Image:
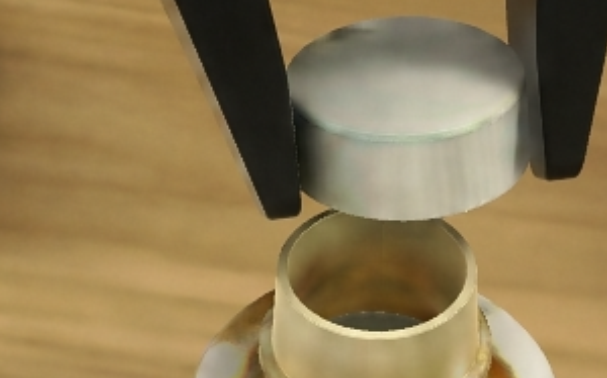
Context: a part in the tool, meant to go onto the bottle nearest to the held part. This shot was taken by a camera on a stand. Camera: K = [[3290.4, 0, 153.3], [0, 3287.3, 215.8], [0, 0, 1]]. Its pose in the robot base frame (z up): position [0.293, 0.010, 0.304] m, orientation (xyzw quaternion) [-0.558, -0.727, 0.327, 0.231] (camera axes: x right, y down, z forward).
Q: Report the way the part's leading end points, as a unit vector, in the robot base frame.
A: [0.15, 0.08, -0.99]
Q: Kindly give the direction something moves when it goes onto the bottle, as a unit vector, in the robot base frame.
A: [0.00, 0.00, -1.00]
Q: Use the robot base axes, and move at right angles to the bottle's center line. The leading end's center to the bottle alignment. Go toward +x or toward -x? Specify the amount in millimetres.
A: +x, 14 mm
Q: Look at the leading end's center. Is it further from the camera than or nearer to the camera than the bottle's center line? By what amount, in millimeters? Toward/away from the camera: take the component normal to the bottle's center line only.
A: further, 14 mm
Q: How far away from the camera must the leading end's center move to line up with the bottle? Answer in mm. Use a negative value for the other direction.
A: -14
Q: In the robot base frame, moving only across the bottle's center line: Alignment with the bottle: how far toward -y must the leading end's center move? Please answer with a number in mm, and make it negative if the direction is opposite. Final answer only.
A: 0
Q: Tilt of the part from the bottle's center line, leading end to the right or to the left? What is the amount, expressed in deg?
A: right, 2.8°
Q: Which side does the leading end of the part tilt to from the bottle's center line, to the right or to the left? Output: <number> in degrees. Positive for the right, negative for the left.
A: 2.8
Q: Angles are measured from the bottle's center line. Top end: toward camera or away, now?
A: away
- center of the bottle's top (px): (376, 267)
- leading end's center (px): (406, 156)
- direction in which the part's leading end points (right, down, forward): [0.07, 0.83, 0.55]
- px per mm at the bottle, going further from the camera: 6.4
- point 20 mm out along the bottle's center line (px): (380, 128)
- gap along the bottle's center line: 4 mm
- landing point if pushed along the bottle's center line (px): (405, 181)
